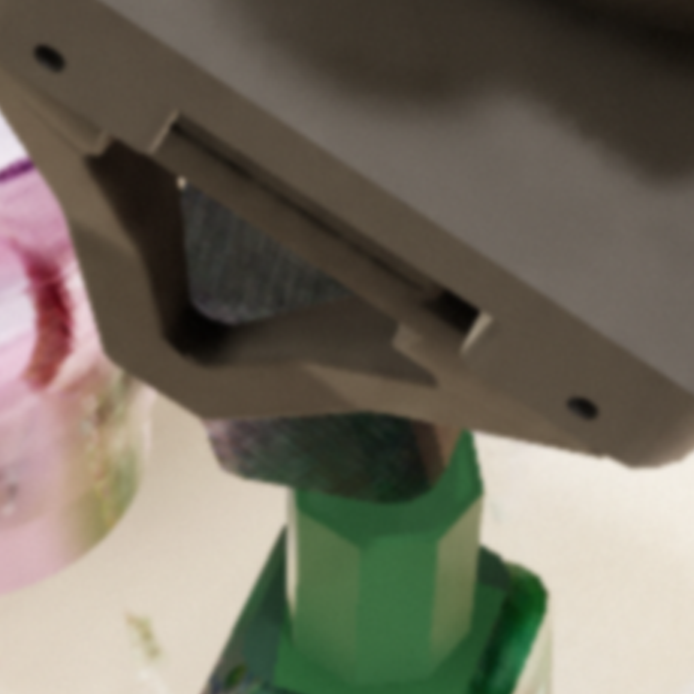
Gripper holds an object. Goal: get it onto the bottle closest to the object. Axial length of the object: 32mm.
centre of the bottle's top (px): (385, 469)
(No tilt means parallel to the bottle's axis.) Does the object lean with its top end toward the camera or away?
toward
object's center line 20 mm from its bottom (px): (317, 276)
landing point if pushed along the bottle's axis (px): (352, 436)
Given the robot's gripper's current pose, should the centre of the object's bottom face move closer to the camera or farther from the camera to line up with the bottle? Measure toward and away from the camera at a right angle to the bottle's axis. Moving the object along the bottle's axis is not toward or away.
closer
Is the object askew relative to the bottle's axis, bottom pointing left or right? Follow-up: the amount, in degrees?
right, 13°
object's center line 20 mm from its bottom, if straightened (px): (358, 270)
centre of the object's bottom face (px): (354, 386)
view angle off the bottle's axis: 38°
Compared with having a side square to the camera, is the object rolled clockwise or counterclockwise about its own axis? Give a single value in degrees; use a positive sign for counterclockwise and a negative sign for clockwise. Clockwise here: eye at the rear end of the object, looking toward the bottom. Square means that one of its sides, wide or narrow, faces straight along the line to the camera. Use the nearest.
-34
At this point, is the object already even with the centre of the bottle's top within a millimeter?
no
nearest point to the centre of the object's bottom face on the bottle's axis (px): (388, 419)
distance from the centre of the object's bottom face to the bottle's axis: 6.2 mm
